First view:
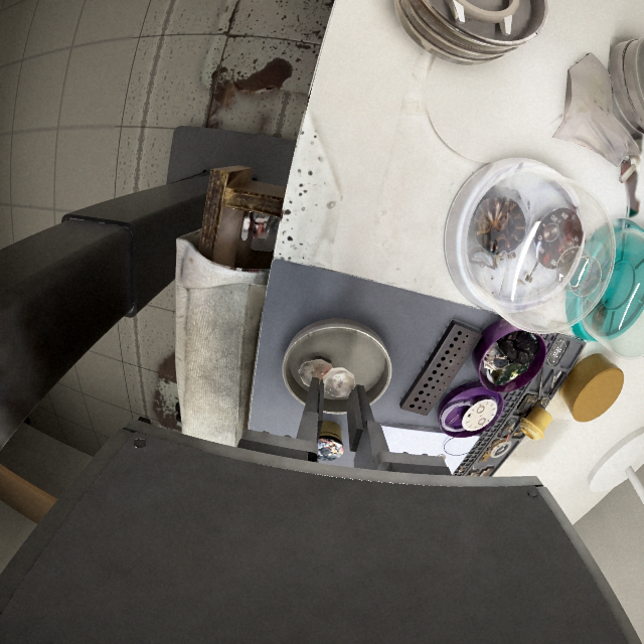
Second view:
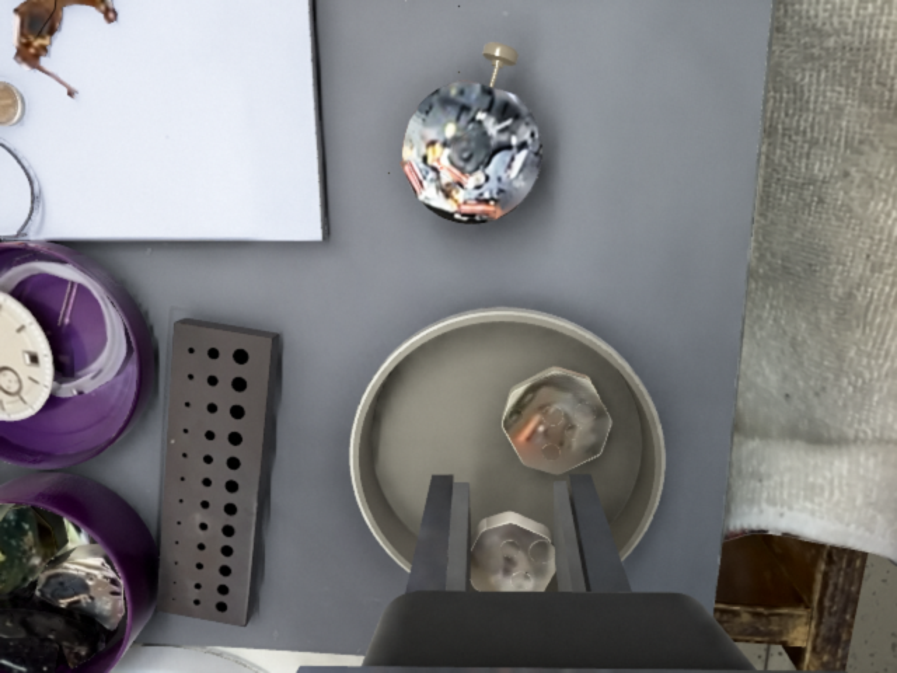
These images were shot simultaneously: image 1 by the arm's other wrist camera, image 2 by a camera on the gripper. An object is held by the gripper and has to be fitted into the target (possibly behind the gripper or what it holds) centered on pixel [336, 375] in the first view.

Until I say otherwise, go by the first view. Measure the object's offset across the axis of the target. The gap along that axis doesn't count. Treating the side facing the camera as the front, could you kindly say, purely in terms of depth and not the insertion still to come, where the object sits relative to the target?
In front of it

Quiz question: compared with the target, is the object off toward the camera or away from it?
Toward it

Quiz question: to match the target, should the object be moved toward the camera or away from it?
Away from it

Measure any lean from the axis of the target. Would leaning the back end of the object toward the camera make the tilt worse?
Yes

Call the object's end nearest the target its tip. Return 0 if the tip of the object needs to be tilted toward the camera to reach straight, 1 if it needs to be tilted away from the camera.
0

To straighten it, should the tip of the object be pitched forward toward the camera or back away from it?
The tip should be pitched forward toward the camera.

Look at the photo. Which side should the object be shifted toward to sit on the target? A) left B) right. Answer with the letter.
A

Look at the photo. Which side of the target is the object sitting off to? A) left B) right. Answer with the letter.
B

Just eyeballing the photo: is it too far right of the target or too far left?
It's too far right.
